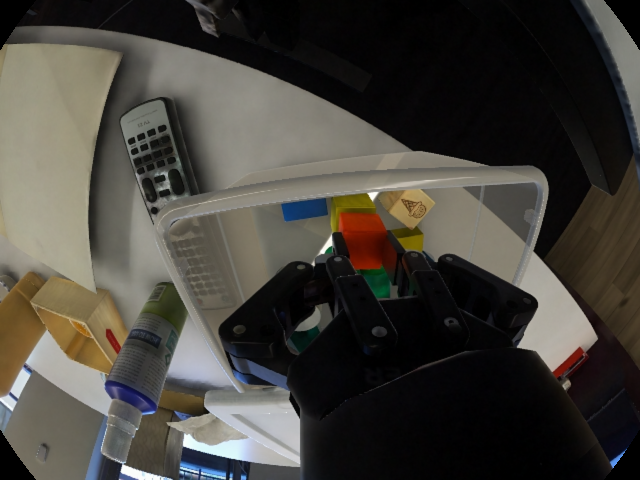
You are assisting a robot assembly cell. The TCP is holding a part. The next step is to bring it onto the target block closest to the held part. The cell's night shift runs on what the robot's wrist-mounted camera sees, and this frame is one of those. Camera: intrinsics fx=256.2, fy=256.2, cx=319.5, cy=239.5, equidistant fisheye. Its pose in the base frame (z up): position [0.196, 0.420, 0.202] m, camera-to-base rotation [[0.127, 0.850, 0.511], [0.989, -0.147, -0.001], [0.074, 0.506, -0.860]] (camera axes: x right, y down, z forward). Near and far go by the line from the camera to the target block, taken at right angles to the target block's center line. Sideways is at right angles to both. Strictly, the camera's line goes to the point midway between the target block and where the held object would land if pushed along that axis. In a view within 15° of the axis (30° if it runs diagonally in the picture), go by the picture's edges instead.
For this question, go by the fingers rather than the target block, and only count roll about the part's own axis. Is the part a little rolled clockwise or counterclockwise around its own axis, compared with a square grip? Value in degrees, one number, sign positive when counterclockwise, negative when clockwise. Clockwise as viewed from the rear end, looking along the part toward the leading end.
-3
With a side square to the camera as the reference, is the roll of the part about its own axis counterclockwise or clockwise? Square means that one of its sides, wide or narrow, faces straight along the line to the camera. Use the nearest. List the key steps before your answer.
Across its leading end, its midline runs from [338, 230] to [375, 231]
Square to the camera, that would run from [339, 237] to [375, 224]
So it's rolled about 24° clockwise
So: Clockwise
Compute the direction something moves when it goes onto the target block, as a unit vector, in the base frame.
[0.00, 0.00, -1.00]
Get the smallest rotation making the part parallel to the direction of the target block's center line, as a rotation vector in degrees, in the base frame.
[-1, -1, 0]
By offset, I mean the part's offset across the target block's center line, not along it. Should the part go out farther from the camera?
No
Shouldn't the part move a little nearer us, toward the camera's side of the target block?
Yes
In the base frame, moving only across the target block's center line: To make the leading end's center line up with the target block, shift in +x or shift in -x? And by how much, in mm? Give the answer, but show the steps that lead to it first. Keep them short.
Move right ≈ 0.4 mm, along [-0.29, 0.96, 0.00]
Move away from the camera ≈ -2.2 mm, along [0.96, 0.29, 0.00]
x: 0.4 × -0.29 + -2.2 × 0.96 = -2.2 mm
So: -x, 2.2 mm
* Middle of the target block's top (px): [355, 225]
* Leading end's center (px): [357, 230]
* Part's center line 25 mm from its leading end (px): [364, 249]
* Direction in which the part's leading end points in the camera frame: [-0.06, -0.52, 0.85]
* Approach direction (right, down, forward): [-0.07, -0.51, 0.86]
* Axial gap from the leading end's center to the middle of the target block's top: 4.2 mm
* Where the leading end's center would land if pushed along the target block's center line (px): [356, 228]
